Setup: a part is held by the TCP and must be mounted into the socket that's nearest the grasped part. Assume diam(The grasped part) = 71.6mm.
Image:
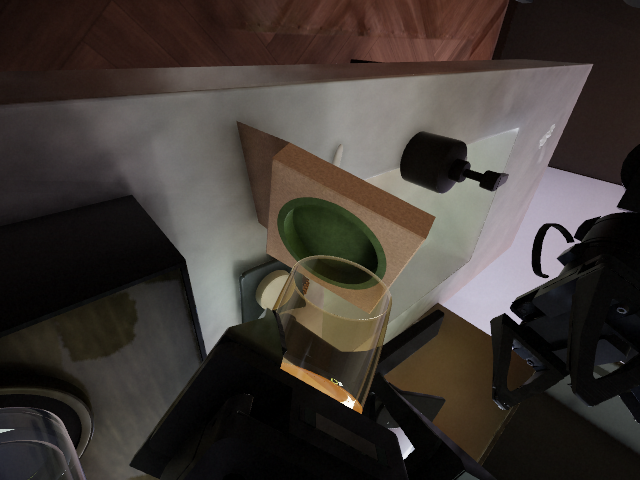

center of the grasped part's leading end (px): [339, 290]
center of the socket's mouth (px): [328, 247]
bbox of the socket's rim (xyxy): [284, 204, 377, 284]
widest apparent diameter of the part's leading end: 106 px
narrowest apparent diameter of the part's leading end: 57 px
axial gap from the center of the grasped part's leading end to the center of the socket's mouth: 15.9 mm
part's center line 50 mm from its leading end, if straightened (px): [301, 353]
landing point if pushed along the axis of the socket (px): [349, 274]
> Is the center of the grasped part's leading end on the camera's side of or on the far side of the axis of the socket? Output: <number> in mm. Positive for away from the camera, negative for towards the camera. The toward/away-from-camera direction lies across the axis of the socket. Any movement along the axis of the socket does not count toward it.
+12.6
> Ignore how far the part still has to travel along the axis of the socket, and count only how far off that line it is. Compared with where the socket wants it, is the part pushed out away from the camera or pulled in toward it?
Pushed out
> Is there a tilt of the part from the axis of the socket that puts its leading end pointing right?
no
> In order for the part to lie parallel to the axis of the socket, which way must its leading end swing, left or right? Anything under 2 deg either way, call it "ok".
right
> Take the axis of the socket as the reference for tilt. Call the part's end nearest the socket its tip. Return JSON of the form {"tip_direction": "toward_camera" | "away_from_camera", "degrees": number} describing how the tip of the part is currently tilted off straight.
{"tip_direction": "away_from_camera", "degrees": 3}
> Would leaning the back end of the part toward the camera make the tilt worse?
Yes
